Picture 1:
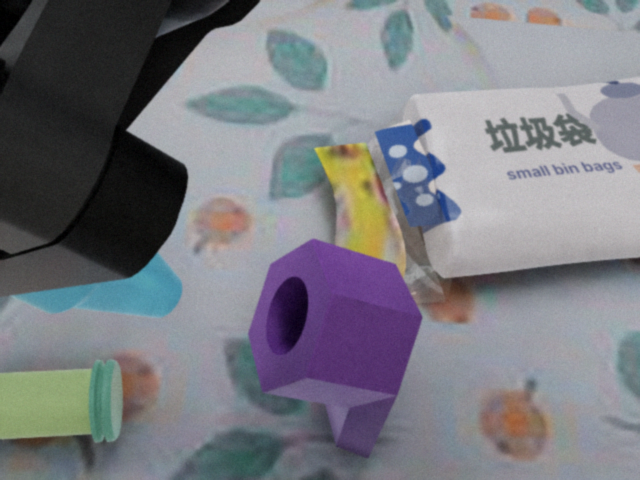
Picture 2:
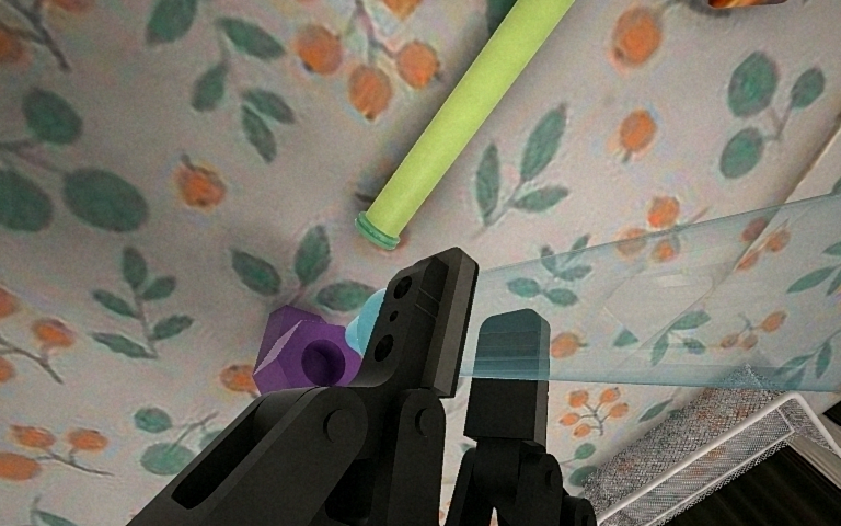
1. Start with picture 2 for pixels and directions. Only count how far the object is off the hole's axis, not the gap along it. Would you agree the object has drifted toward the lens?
Yes
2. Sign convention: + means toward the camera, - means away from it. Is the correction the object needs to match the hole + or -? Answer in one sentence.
The correction is -.
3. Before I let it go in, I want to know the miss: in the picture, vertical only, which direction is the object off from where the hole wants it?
Up
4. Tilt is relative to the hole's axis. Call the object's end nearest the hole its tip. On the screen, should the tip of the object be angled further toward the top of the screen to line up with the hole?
No
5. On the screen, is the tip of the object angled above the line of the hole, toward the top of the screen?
Yes
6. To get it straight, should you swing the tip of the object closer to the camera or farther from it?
closer
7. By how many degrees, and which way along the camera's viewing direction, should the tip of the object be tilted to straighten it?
8° toward the camera
